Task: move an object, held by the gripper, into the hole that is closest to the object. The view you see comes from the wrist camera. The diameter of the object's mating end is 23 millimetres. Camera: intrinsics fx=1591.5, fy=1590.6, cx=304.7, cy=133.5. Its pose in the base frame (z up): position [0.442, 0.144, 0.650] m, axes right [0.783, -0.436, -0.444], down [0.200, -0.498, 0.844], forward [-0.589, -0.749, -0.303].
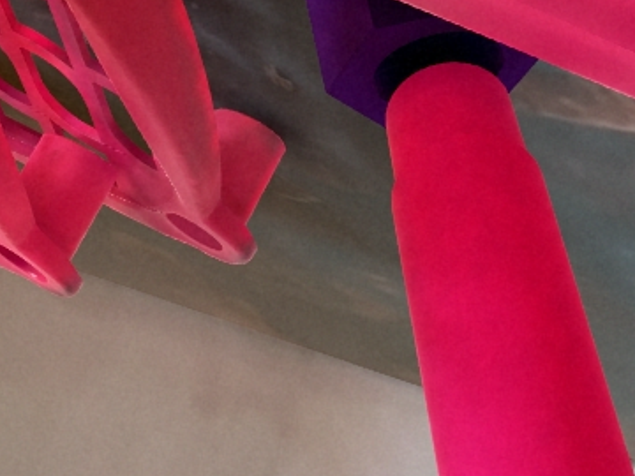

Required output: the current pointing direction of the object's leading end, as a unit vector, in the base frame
[-0.64, -0.30, -0.70]
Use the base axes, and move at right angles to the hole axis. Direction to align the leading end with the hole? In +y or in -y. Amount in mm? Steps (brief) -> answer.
Move right ≈ 0.2 mm, along [0.76, -0.23, -0.61]
Move away from the camera ≈ -3.1 mm, along [-0.25, -0.97, 0.05]
y: 0.2 × -0.23 + -3.1 × -0.97 = 3.0 mm
Answer: +y, 3.0 mm
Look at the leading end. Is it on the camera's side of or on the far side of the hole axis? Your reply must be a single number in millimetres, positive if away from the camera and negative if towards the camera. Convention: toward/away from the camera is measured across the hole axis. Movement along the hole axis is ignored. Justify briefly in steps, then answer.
Leading end at (447, 113), hole at (438, 71)
Gap along the axis ≈ 7.2 mm
Pushed straight in, it lands at (439, 80)
Its miss has a component of 8.9 px away from the camera
Scale that way ≈ 2.88 px/mm
Offset = 8.9 / 2.88 = 3.1 mm
Answer: +3.1
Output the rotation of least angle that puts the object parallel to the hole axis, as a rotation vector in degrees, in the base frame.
[19, -5, -15]
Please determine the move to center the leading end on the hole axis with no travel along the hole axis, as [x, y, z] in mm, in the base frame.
[0.9, 2.9, -0.3]
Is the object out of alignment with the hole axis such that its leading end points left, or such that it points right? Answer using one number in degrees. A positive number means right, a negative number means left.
0
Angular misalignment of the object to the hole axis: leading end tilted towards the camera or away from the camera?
away
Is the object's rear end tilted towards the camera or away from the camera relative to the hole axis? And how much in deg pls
towards, 24°
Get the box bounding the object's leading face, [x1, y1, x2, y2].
[385, 60, 510, 163]
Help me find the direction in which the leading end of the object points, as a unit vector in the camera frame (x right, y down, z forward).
[-0.06, -0.58, 0.82]
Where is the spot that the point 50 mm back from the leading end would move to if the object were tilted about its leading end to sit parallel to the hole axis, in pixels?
(513, 367)
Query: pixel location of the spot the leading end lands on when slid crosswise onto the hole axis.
(446, 104)
